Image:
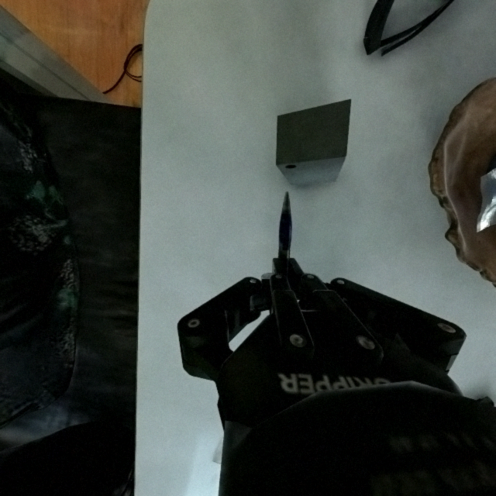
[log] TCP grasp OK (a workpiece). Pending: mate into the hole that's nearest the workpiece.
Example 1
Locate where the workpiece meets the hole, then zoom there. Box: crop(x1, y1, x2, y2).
crop(240, 150, 340, 250)
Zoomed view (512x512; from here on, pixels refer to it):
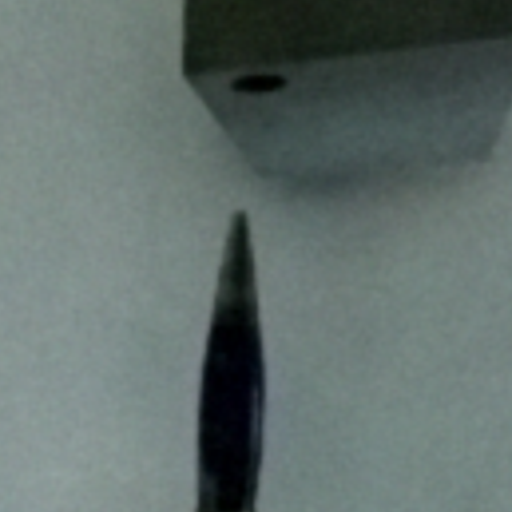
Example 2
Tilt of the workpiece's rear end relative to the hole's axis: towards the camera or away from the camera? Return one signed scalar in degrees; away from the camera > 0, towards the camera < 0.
1
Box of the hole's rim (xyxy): [229, 74, 287, 93]
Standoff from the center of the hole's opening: 20.0 mm
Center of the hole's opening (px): (258, 84)
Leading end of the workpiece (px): (239, 212)
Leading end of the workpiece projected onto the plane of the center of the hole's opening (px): (244, 88)
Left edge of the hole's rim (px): (229, 85)
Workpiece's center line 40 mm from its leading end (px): (229, 445)
